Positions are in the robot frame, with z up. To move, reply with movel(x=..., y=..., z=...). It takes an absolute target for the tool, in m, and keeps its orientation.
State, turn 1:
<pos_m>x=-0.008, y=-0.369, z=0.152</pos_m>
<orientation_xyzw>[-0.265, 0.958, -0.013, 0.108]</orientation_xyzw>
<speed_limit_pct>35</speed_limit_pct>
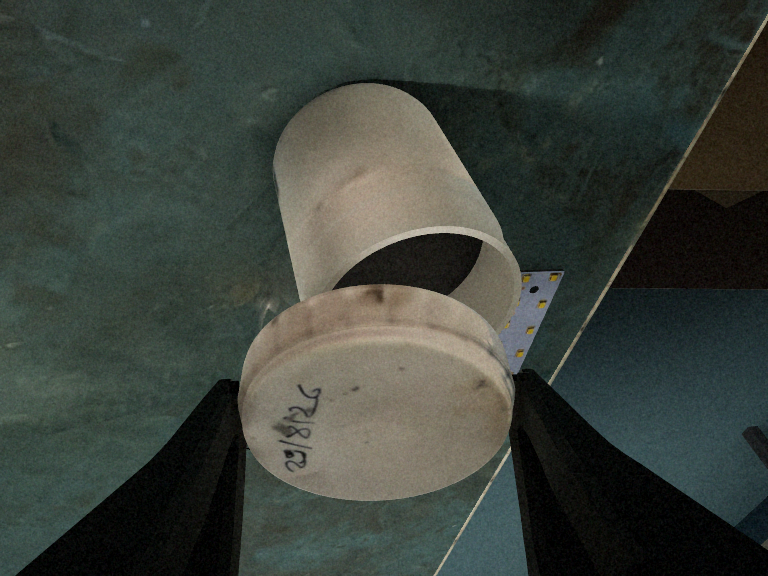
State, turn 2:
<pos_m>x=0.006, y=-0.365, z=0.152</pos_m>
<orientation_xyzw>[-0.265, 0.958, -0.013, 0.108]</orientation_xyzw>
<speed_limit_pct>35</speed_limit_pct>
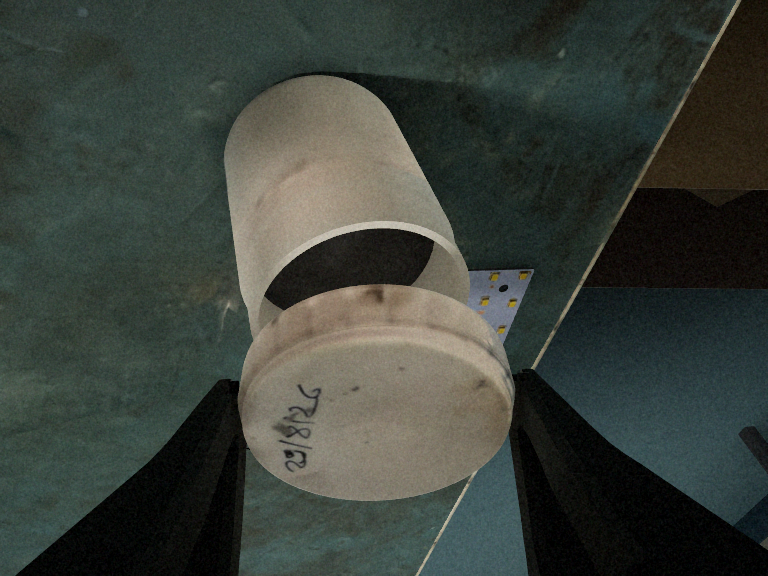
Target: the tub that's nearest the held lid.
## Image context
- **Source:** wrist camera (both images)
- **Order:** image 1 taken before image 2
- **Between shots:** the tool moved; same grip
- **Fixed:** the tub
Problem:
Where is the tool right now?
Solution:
x=0.006, y=-0.365, z=0.152
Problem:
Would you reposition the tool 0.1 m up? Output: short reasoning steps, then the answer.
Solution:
Now at x=0.006, y=-0.365, z=0.152
Move by x=0.000, y=0.000, z=0.100
x: 0.006 + 0.000 = 0.006
y: -0.365 + 0.000 = -0.365
z: 0.152 + 0.100 = 0.252
So: movel(x=0.006, y=-0.365, z=0.252)
